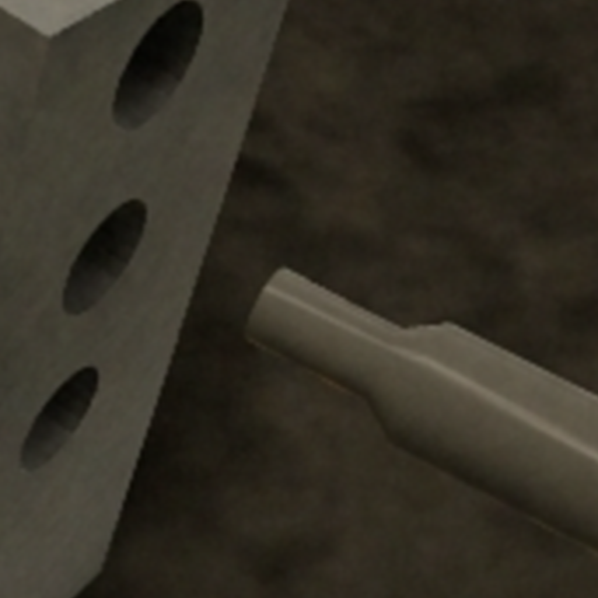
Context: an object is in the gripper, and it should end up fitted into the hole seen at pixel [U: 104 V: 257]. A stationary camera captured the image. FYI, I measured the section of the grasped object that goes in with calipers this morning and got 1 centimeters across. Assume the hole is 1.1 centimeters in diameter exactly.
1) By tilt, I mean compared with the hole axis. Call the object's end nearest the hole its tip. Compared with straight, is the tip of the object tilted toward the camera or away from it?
The tip is tilted 3° toward the camera.
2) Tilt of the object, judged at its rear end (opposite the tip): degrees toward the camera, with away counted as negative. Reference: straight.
-3°
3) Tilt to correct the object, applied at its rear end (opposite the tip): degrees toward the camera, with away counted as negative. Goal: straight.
3°
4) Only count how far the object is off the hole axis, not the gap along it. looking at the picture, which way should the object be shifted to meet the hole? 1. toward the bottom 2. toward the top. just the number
1
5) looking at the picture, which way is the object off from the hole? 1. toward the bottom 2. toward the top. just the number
2
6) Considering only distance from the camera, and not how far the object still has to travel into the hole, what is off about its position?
It is too close to the camera
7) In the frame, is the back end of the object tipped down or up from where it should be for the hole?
up
